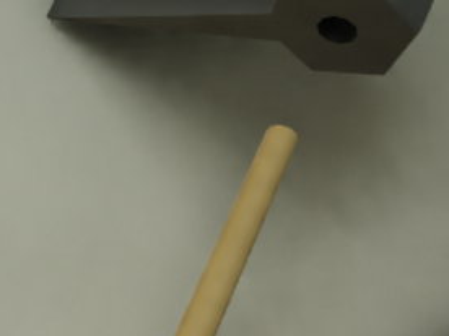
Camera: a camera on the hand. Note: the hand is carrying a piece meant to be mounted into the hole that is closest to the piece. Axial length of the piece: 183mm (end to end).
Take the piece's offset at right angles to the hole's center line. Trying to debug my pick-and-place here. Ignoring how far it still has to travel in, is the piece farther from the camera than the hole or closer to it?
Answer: Farther
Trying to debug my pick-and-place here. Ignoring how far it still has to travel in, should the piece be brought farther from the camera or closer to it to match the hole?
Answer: Closer
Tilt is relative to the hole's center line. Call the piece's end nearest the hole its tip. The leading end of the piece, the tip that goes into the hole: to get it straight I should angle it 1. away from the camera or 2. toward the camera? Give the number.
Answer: 2
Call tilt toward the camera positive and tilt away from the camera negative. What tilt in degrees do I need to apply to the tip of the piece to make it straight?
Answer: +5°
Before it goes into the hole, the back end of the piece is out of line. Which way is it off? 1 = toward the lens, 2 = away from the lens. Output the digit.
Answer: 1
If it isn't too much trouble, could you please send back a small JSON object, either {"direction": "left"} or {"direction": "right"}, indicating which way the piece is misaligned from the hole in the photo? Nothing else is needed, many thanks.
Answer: {"direction": "left"}
